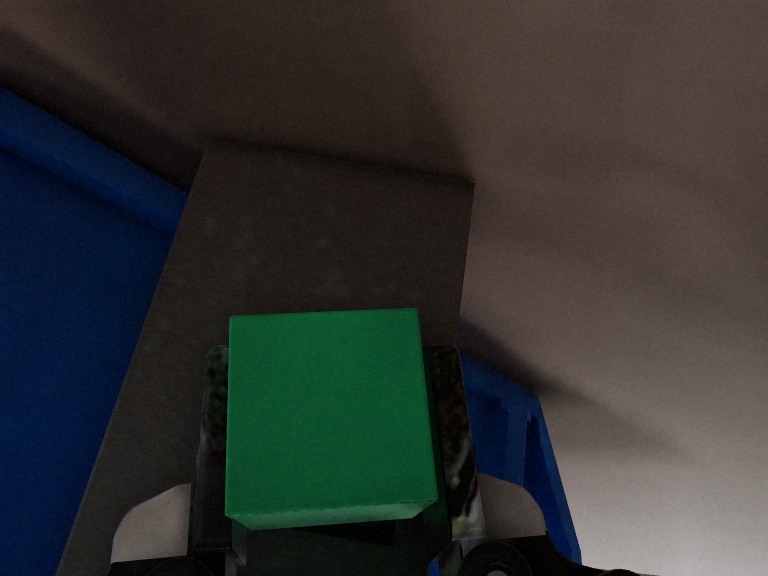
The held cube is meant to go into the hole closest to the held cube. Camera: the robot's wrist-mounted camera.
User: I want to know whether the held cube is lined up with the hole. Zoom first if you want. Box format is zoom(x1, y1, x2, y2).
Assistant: zoom(160, 246, 490, 576)
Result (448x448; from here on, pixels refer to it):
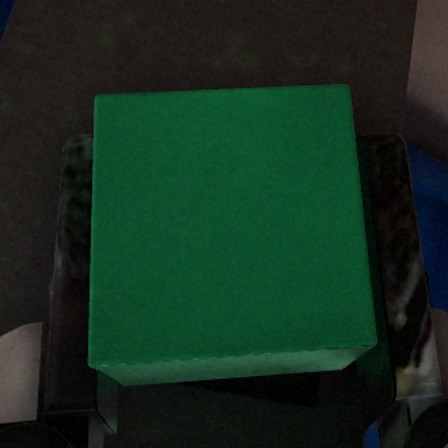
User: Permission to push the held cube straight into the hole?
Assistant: Not yet. Roll the held cube 14° clockwise, as seen from its back end. Then guide it straight in.
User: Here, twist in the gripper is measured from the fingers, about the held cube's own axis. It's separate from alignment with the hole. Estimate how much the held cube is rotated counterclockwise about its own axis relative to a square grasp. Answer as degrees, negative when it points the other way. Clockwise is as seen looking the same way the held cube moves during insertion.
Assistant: 1
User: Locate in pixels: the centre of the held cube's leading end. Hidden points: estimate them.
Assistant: (229, 266)
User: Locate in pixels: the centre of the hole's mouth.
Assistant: (228, 273)
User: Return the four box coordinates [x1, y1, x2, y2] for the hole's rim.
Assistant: [92, 152, 351, 408]
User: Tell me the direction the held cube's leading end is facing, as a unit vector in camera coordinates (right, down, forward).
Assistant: [-0.08, 0.42, 0.91]
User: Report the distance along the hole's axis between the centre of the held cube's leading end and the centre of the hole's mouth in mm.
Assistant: Unclear when looking along the axis: about 4 to 21 mm. A look from the side would help.
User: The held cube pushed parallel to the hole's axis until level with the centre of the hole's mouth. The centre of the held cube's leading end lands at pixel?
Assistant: (230, 273)
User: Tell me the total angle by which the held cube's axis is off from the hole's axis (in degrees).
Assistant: 1°
